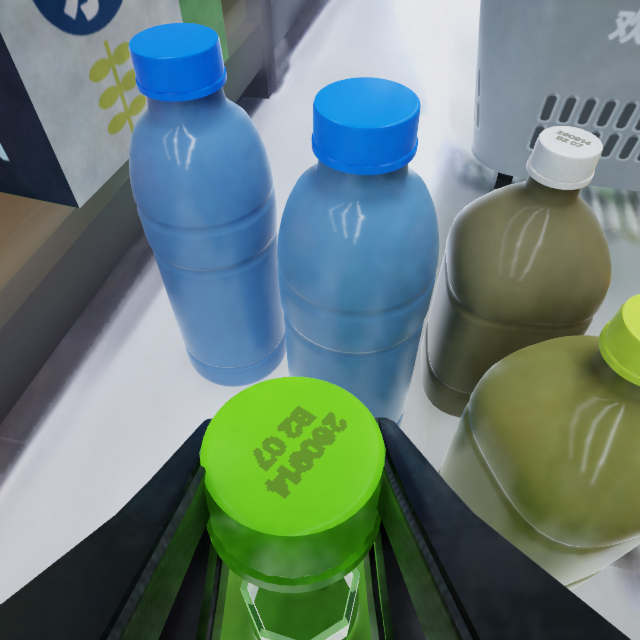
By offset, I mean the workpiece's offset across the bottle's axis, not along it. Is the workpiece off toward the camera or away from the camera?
away from the camera
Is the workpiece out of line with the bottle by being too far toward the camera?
No
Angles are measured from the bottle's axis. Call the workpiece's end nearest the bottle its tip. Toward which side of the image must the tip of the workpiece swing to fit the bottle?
Right
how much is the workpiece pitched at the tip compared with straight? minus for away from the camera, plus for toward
+6.4°
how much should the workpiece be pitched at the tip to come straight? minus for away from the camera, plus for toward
-6.4°
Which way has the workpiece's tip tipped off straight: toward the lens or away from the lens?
Toward the lens, by 6.4°.
